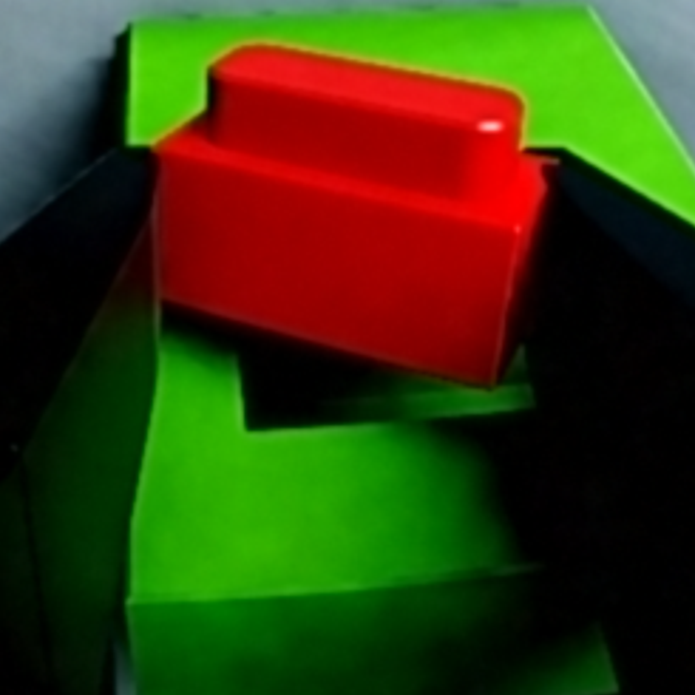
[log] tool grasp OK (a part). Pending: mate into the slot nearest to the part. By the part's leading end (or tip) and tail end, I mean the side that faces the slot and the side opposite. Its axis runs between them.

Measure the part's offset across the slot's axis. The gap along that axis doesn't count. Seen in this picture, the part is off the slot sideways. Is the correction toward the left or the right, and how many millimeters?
Toward the right, 7.6 mm
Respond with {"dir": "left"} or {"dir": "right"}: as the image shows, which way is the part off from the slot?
{"dir": "left"}
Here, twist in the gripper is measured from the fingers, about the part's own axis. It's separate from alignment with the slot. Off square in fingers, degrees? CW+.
+28°
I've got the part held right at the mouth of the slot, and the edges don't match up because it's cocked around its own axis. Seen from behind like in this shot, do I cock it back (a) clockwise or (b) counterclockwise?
b
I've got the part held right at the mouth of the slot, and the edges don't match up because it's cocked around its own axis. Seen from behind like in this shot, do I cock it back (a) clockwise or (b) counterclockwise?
b
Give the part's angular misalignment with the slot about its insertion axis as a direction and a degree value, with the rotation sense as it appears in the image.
clockwise 31 deg
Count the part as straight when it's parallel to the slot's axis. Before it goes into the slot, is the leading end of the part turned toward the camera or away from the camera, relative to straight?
toward
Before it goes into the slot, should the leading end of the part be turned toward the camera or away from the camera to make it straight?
away
